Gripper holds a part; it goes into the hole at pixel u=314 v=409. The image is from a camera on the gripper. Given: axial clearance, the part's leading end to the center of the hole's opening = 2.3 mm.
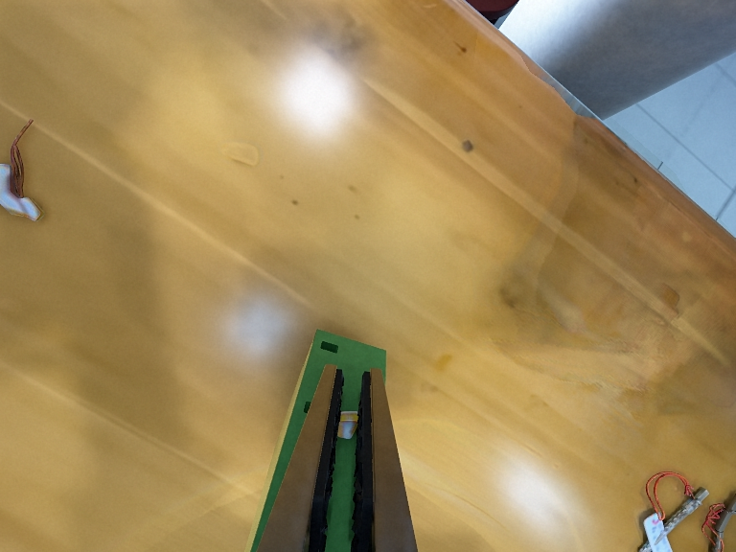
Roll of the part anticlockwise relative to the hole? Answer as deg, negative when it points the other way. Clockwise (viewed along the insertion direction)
3
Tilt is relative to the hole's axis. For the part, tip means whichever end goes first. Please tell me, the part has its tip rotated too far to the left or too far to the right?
Too far to the right.
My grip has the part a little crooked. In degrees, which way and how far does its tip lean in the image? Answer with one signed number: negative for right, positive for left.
-7°
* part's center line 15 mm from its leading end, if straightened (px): (357, 413)
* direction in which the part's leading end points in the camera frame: [-0.19, 0.77, 0.61]
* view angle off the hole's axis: 34°
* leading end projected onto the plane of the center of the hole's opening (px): (342, 438)
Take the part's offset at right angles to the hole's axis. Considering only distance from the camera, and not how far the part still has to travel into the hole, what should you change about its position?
Move it farther from the camera
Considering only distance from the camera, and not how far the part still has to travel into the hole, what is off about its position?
It is too close to the camera
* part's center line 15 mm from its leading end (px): (350, 415)
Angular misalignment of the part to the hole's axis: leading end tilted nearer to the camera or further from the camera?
further
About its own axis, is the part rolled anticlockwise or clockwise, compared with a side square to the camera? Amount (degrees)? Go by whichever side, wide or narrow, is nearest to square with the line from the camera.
anticlockwise, 12°
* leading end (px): (344, 435)
